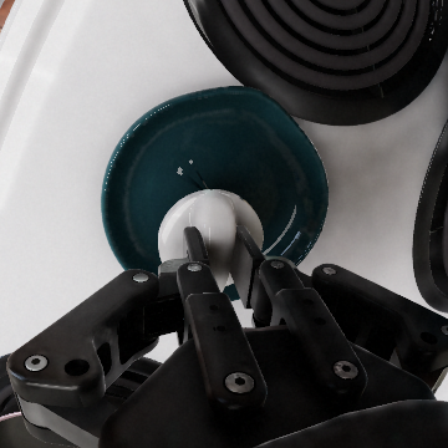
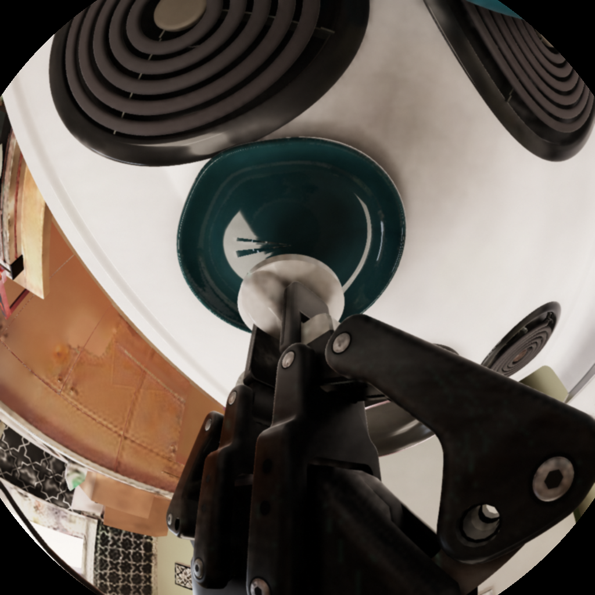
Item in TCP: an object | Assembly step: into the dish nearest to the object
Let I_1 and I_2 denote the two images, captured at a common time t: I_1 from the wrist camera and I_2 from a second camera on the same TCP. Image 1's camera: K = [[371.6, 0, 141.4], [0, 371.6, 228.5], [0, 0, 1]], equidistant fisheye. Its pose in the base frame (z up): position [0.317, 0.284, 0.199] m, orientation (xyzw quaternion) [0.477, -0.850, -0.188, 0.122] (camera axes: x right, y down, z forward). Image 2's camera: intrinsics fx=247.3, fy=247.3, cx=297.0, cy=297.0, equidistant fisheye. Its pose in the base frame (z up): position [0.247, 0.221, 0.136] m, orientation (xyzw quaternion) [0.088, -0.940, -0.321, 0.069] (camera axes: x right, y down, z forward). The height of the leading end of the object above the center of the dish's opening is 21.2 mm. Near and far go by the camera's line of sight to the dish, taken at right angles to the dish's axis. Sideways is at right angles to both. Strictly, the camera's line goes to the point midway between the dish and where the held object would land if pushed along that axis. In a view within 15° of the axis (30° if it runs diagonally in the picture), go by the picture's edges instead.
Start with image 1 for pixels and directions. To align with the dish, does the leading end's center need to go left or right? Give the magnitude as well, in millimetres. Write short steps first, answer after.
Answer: Leading end at [210, 239], dish at [223, 210]
Gap along the axis ≈ 21.2 mm
Pushed straight in, it lands at [202, 221]
Its miss has a component of 23.4 px left
Scale that way ≈ 1.88 px/mm
Offset = 23.4 / 1.88 = 12.4 mm
Final answer: 12.4 mm right
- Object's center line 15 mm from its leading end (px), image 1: [216, 253]
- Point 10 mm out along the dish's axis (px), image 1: [227, 217]
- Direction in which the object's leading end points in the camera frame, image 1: [-0.01, -0.39, 0.92]
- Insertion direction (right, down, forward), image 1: [-0.03, -0.44, 0.90]
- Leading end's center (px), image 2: [291, 300]
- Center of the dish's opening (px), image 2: [293, 257]
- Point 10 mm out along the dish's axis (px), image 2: [295, 266]
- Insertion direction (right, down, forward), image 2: [-0.07, -0.62, 0.78]
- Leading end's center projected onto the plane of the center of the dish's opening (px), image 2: [288, 276]
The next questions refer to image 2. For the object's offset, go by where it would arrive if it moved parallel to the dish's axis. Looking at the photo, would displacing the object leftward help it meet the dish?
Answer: No
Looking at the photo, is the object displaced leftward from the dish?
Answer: Yes
